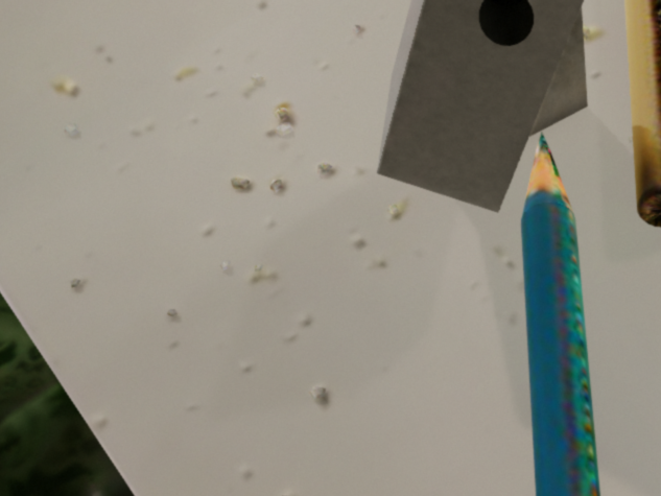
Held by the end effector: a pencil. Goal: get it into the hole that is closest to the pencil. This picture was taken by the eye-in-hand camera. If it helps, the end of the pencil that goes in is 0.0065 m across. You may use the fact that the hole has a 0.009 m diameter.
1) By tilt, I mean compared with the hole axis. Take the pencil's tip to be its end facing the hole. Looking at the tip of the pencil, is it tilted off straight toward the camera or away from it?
Toward

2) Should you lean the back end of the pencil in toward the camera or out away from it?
toward

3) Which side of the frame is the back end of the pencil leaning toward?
Right

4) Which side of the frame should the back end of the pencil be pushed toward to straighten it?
Left

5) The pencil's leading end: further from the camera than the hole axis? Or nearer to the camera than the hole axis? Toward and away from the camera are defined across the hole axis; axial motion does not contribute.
further

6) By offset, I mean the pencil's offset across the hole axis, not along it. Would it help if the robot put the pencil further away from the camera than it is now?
No
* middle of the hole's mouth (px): [506, 18]
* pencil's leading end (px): [541, 132]
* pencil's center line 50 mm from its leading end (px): [563, 428]
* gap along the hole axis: 3.12 cm
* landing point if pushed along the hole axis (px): [537, 31]
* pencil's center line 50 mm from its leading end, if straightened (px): [552, 373]
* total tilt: 12 degrees
